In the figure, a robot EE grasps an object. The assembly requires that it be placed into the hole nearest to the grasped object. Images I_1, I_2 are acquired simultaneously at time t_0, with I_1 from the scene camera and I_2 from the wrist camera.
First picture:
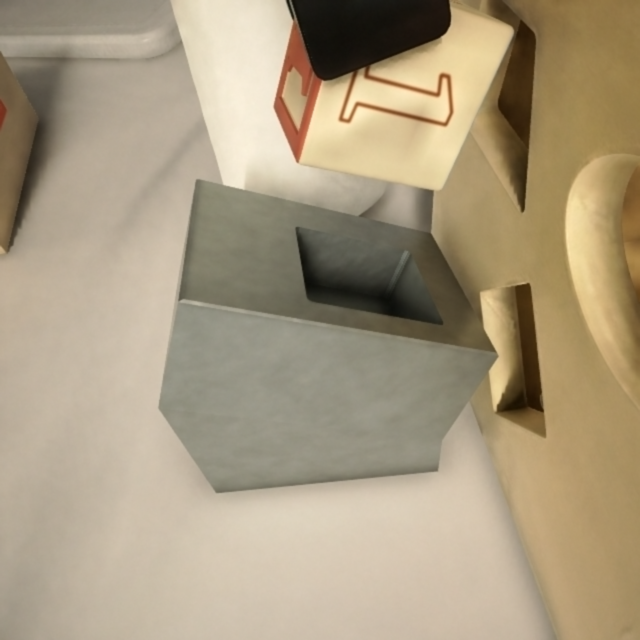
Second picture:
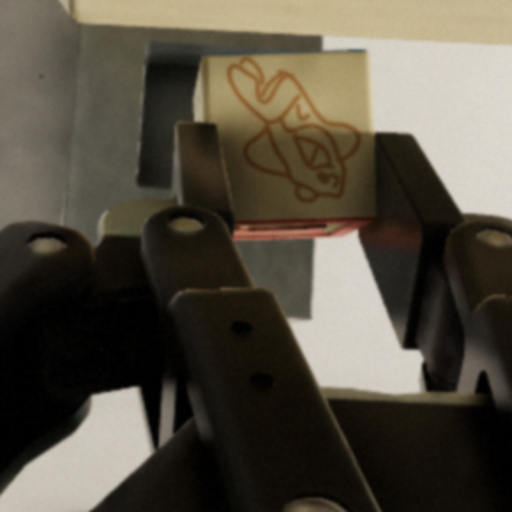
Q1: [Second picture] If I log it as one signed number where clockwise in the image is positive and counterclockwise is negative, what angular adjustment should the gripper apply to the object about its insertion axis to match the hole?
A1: 5°
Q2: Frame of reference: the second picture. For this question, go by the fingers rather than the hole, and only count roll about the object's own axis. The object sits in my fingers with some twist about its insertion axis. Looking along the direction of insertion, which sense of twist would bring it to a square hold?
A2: Clockwise
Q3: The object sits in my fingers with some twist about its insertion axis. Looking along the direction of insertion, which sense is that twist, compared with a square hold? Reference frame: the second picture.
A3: Counterclockwise
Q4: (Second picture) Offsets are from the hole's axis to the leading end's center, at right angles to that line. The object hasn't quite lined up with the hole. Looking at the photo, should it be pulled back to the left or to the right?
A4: It should be pulled back to the left.
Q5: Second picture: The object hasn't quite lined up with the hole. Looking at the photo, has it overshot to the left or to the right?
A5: It has overshot to the right.
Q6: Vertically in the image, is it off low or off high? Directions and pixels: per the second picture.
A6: Low
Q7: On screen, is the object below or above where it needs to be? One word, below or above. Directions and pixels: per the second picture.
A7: below
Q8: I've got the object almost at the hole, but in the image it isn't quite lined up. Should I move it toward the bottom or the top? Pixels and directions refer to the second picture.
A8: top
